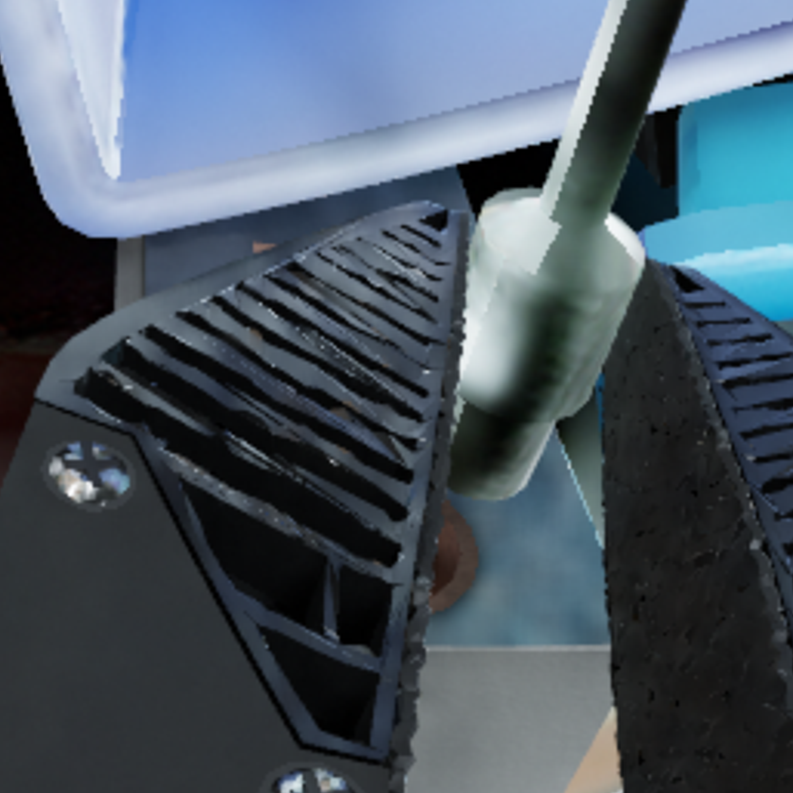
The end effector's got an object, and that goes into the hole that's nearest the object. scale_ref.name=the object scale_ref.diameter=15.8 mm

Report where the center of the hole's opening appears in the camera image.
(368, 537)
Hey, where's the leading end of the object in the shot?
(476, 462)
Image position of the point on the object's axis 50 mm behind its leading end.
(630, 51)
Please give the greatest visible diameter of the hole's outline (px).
189 px
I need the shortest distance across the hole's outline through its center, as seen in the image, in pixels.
124 px
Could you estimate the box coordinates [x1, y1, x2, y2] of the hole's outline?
[275, 474, 459, 606]
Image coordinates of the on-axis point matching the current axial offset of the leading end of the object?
(385, 484)
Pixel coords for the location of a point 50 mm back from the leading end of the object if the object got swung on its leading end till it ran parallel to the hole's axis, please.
(622, 42)
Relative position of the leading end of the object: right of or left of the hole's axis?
right
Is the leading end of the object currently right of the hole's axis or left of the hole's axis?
right
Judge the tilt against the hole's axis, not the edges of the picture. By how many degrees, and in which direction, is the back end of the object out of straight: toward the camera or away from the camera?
1.7°, toward the camera
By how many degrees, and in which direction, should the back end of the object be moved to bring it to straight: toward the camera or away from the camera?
1.7°, away from the camera
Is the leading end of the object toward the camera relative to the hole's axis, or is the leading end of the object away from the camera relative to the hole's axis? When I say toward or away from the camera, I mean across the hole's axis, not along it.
away
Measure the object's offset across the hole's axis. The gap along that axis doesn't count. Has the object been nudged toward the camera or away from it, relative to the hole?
Away from it
